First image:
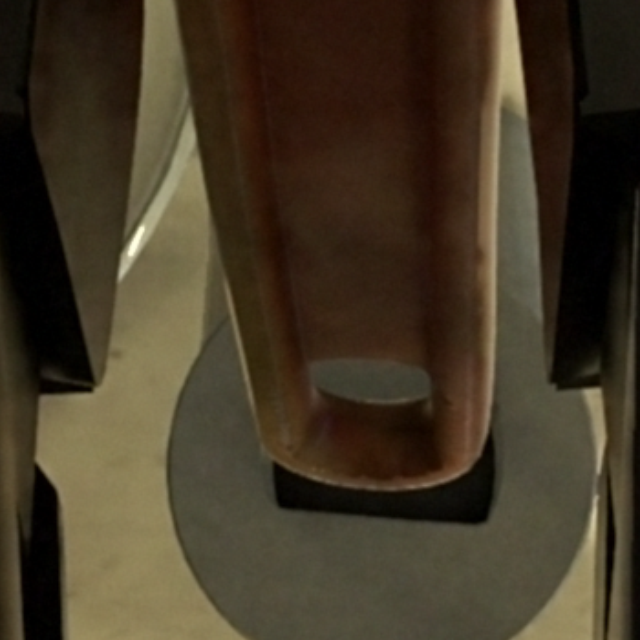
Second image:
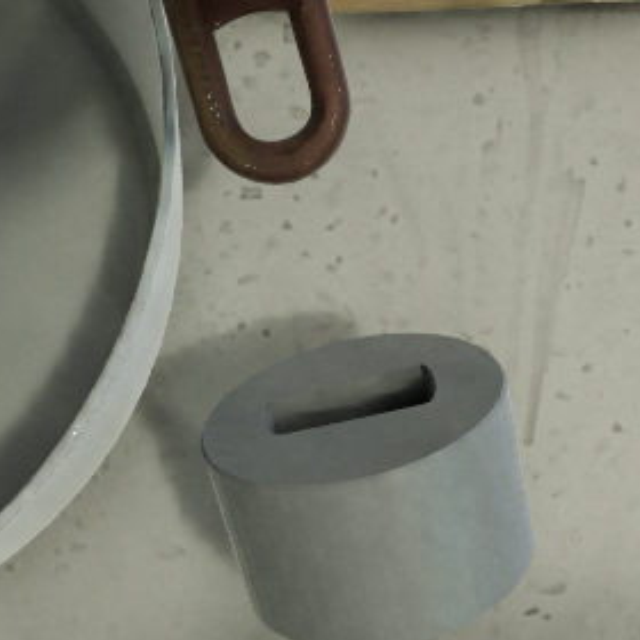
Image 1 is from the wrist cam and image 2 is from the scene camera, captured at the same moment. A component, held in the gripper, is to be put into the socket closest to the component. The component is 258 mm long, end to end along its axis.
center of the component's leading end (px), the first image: (376, 456)
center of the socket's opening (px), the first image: (382, 462)
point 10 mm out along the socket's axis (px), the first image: (381, 454)
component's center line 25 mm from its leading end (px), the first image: (369, 343)
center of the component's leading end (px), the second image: (294, 182)
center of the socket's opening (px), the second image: (349, 401)
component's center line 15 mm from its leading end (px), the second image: (264, 70)
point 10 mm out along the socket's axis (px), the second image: (335, 341)
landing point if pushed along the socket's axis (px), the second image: (350, 408)
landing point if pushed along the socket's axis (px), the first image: (380, 484)
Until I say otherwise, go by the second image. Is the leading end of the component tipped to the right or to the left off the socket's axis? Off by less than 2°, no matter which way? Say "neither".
neither
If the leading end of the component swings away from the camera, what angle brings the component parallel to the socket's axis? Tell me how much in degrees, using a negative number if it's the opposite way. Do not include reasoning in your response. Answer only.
17
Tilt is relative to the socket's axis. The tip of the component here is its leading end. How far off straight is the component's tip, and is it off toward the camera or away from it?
17°, toward the camera
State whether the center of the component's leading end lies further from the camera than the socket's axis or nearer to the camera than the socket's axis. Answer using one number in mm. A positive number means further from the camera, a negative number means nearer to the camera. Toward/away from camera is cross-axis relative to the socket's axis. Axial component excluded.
-2.3
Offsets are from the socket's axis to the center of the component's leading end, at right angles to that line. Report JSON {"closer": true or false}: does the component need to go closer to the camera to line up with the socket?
{"closer": false}
